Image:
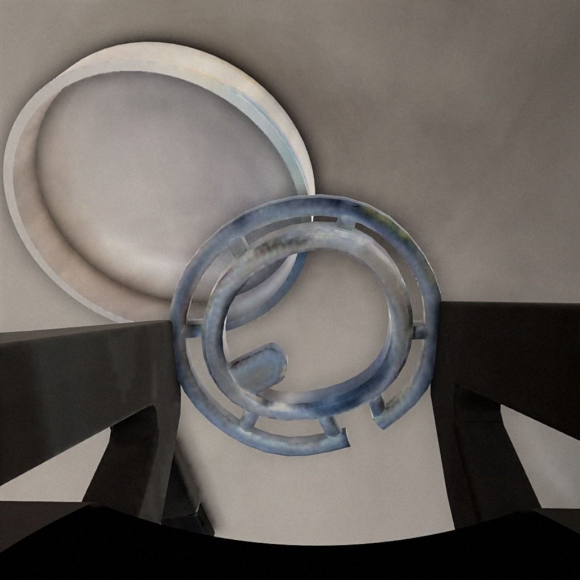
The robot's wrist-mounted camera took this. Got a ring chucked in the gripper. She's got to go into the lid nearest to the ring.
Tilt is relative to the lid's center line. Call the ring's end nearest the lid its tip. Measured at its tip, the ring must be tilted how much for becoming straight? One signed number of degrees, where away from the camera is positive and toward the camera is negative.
-14.9°
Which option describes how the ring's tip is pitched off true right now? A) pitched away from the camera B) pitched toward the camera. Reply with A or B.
A
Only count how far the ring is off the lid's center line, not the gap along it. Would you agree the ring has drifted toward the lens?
No
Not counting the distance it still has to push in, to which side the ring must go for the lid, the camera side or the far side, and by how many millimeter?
To the camera side, 1.1 mm.
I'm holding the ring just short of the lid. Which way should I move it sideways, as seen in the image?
Left.
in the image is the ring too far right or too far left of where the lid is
too far right
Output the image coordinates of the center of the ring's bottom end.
(309, 331)
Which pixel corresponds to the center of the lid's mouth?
(156, 216)
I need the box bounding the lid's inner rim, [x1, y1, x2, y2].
[14, 70, 301, 328]
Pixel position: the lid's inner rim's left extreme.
(12, 166)
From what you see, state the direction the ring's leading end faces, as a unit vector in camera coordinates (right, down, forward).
[0.03, -0.38, 0.92]
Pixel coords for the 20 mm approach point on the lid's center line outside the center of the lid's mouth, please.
(112, 294)
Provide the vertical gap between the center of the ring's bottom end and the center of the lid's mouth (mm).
13.1 mm
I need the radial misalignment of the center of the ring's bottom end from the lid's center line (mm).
26.7 mm
